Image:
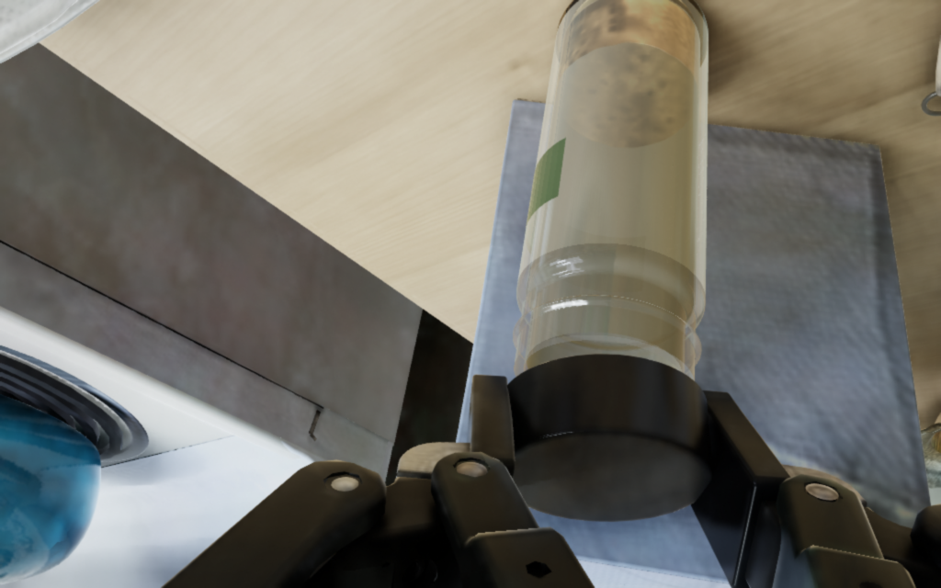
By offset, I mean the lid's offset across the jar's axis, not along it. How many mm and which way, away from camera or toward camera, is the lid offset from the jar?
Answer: 2.0 mm away from the camera.
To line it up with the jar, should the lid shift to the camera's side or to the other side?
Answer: the camera's side
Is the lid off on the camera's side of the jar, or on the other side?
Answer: the other side
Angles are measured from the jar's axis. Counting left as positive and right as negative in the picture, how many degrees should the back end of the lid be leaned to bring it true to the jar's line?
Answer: 5°
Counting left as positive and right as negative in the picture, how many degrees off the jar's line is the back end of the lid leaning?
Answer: -5°
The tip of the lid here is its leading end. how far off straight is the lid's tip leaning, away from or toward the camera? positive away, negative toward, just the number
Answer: +5°
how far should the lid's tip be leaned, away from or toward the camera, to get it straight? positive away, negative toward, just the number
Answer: -5°
